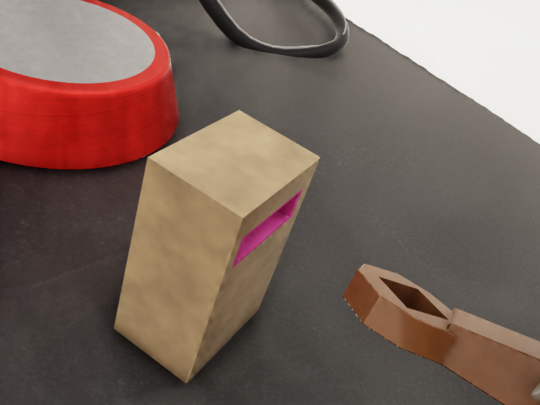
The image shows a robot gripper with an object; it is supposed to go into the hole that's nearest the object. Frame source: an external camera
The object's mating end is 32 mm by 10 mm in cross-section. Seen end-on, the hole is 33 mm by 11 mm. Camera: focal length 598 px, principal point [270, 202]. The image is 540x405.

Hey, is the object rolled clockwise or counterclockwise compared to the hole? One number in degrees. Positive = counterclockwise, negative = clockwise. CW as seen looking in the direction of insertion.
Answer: -22
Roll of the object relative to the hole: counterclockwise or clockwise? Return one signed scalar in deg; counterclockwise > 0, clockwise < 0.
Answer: -22
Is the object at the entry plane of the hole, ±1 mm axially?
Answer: No
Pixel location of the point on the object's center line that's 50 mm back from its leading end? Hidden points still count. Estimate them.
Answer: [502, 372]
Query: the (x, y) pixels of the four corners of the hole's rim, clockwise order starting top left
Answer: [246, 236], [298, 193], [288, 217], [237, 262]
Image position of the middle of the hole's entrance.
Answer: [269, 226]
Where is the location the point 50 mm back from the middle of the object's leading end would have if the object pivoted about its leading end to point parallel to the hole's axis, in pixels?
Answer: [501, 373]
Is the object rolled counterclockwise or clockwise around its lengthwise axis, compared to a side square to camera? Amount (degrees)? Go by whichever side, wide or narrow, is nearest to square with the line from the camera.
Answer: Counterclockwise, 17°
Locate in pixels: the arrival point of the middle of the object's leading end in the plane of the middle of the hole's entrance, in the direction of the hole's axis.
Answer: [270, 226]
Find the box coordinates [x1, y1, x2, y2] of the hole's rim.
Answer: [237, 193, 298, 262]
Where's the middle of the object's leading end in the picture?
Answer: [353, 279]
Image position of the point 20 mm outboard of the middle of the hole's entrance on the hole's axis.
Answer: [321, 259]
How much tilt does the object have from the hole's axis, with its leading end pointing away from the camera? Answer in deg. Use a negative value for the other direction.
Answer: 0
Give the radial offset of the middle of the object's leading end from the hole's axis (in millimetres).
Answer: 0.5 mm
